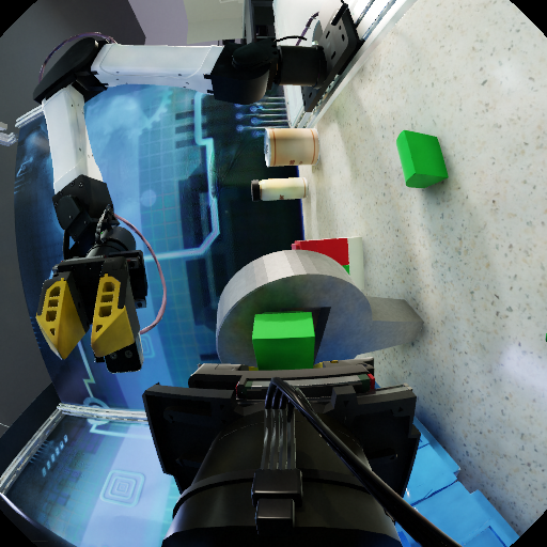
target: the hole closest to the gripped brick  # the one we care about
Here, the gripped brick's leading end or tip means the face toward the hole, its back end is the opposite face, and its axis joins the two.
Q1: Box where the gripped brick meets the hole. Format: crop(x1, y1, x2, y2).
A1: crop(240, 250, 400, 410)
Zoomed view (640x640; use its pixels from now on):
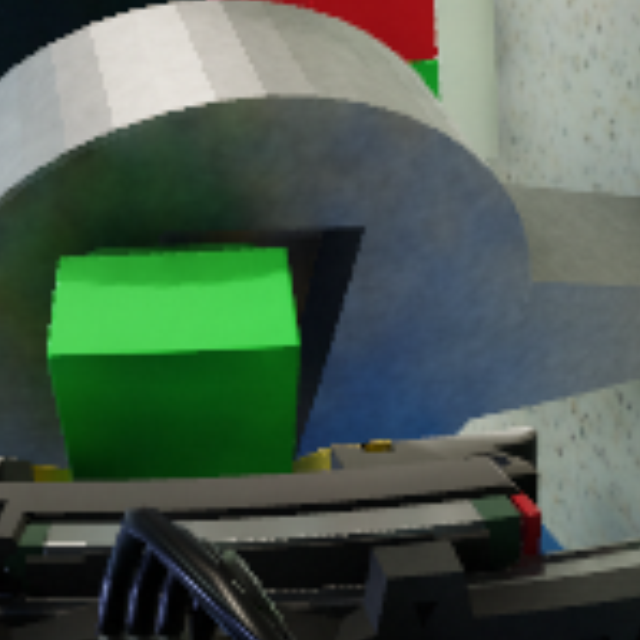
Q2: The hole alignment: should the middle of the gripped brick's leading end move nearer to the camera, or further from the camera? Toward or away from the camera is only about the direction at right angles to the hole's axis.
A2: Further
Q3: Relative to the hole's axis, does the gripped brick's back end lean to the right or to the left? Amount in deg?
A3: Left, 10°
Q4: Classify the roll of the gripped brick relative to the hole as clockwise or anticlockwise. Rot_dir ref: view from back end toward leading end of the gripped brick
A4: Anticlockwise
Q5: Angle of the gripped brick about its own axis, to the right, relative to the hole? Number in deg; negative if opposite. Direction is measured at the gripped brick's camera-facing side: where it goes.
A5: -10
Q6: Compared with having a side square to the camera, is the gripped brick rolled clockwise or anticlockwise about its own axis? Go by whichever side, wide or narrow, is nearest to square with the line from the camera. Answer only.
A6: Anticlockwise
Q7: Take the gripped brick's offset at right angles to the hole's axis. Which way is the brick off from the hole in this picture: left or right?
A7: left
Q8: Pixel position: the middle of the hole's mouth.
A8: (233, 378)
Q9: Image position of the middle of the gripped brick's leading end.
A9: (181, 378)
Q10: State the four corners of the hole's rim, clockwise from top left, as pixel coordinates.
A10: (160, 231), (365, 226), (286, 486), (122, 498)
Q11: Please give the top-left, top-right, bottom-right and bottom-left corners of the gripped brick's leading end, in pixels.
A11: (81, 247), (264, 239), (260, 477), (116, 483)
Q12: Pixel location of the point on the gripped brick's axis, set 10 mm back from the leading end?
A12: (182, 425)
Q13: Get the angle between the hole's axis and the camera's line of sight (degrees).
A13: 48°
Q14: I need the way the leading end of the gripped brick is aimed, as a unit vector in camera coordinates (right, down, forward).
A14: [0.02, -0.53, 0.85]
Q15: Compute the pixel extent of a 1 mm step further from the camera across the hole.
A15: 3.8
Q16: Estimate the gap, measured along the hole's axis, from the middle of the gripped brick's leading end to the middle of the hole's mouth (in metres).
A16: 0.0030 m
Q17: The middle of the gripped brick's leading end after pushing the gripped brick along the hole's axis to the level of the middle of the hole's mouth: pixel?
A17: (178, 365)
